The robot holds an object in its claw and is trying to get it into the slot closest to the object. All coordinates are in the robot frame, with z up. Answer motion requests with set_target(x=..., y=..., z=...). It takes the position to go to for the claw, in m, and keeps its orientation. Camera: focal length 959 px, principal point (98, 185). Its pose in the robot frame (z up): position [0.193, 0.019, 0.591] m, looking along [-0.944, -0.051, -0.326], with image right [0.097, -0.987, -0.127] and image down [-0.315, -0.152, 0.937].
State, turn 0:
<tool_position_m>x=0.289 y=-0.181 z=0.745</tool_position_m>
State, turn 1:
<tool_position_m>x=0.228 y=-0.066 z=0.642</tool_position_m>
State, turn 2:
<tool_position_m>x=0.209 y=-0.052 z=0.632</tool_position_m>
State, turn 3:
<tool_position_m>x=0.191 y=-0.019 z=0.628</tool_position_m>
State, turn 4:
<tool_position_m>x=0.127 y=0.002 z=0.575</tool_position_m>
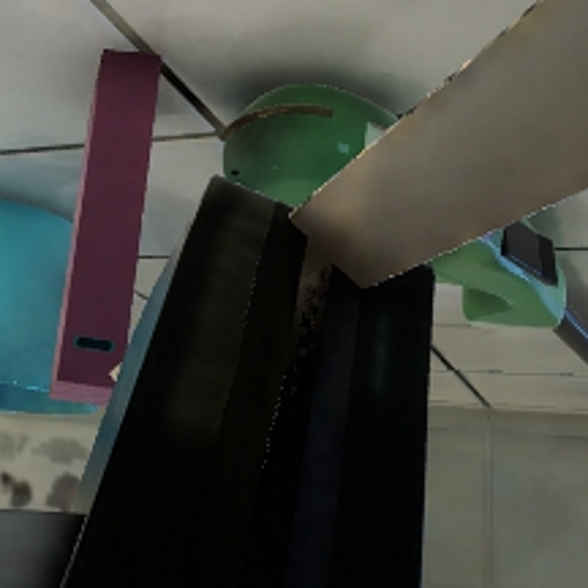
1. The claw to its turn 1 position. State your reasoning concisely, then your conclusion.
Now at x=0.127 y=0.002 z=0.575
Move by x=0.101 y=-0.068 z=0.067
x: 0.127 + 0.101 = 0.228
y: 0.002 - 0.068 = -0.066
z: 0.575 + 0.067 = 0.642
So: set_target(x=0.228, y=-0.066, z=0.642)

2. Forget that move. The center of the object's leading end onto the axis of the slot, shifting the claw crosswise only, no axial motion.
set_target(x=0.127, y=0.008, z=0.567)
